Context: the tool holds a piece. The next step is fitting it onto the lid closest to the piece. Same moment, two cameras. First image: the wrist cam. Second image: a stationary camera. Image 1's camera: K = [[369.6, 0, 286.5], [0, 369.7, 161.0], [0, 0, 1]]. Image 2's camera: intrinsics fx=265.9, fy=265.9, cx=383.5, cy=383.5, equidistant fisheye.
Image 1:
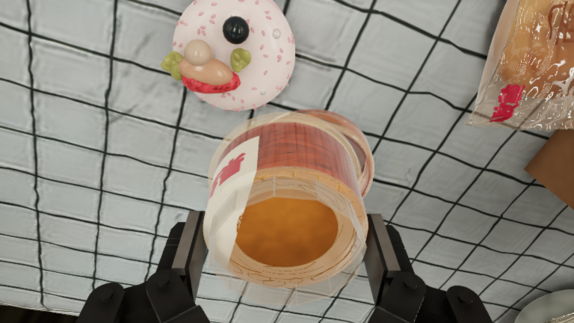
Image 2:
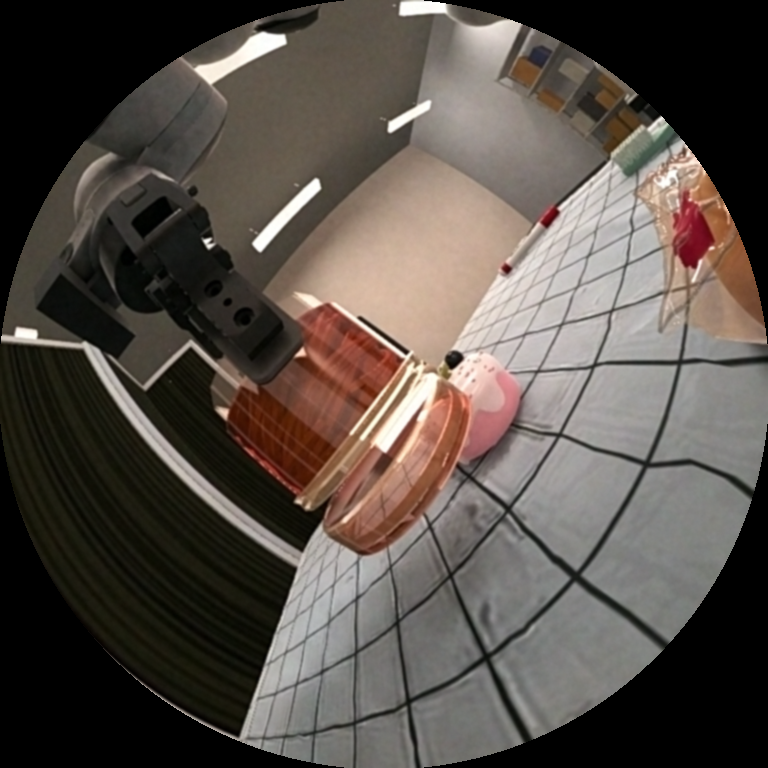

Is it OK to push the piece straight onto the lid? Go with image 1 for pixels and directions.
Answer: Not yet. Swing the piece's rear end 3° away from the camera, pivoting on its leading end. Move the piece 14.8 mm right and 5.5 mm away from the camera. Then guide it straight on.
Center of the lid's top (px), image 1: (310, 178)
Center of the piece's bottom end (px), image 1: (284, 177)
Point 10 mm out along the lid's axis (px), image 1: (312, 189)
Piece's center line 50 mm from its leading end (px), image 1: (286, 242)
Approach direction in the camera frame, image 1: [-0.02, -0.58, 0.81]
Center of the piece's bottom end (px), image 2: (364, 436)
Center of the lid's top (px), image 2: (374, 449)
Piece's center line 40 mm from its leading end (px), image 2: (295, 380)
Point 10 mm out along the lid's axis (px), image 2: (353, 434)
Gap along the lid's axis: 4.4 mm
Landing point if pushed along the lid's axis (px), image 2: (372, 441)
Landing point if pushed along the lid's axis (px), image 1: (284, 173)

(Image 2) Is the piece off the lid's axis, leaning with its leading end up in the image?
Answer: No

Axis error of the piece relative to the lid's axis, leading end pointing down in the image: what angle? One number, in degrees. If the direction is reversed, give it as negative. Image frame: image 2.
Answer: 3
